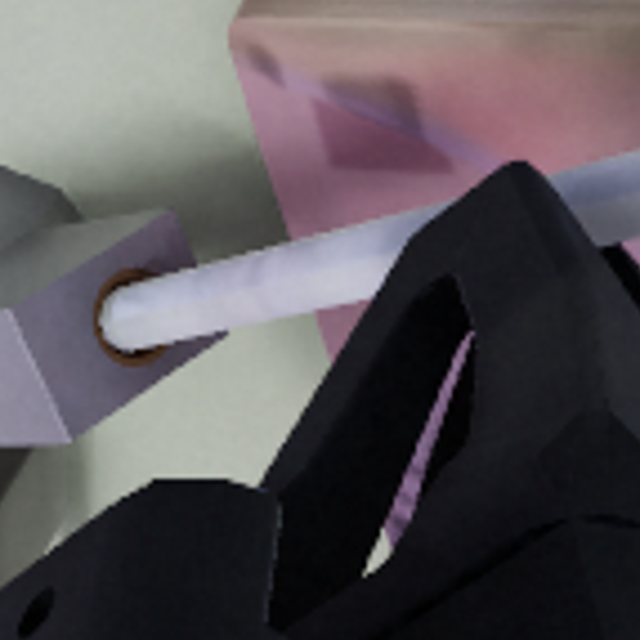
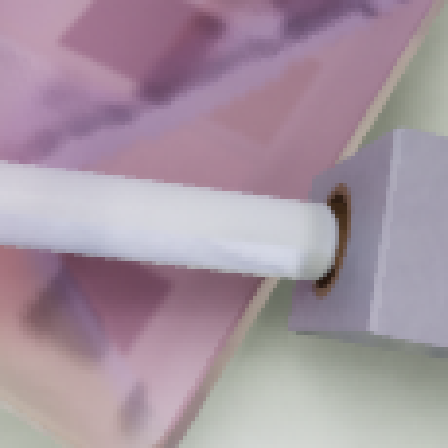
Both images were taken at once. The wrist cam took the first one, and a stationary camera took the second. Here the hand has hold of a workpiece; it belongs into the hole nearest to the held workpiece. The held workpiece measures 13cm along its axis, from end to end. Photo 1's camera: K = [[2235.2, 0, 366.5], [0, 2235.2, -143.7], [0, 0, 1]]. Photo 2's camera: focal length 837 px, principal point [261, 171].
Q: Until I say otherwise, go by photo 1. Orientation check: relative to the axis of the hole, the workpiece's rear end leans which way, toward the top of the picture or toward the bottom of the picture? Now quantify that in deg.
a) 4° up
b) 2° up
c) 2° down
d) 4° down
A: a
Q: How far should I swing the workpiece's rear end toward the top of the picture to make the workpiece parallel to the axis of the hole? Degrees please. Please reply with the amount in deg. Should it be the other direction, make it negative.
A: -4
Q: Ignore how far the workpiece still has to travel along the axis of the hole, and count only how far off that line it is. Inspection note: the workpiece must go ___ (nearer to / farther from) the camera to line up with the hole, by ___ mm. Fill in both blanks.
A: Farther from, 2 mm
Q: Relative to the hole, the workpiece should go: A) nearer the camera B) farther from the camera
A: B
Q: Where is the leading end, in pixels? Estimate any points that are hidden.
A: [123, 319]
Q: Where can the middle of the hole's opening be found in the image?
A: [135, 317]
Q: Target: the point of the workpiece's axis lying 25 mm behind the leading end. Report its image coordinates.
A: [239, 291]
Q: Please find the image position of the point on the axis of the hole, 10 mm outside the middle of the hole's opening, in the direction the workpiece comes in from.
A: [181, 312]
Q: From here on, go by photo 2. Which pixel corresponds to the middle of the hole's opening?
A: [329, 240]
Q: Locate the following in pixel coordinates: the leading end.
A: [330, 243]
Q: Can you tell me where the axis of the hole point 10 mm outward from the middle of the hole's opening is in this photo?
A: [229, 220]
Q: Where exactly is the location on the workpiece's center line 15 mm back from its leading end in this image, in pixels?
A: [172, 224]
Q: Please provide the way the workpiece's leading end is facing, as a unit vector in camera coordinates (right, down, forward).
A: [0.97, 0.13, 0.19]
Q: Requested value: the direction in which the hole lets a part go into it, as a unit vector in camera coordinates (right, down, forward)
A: [0.96, 0.21, 0.19]
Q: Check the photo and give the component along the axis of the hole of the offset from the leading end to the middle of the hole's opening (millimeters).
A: 0 mm
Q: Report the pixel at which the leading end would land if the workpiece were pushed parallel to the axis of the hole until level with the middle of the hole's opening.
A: [334, 244]
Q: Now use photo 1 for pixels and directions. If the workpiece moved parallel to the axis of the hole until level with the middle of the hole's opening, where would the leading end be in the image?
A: [122, 319]
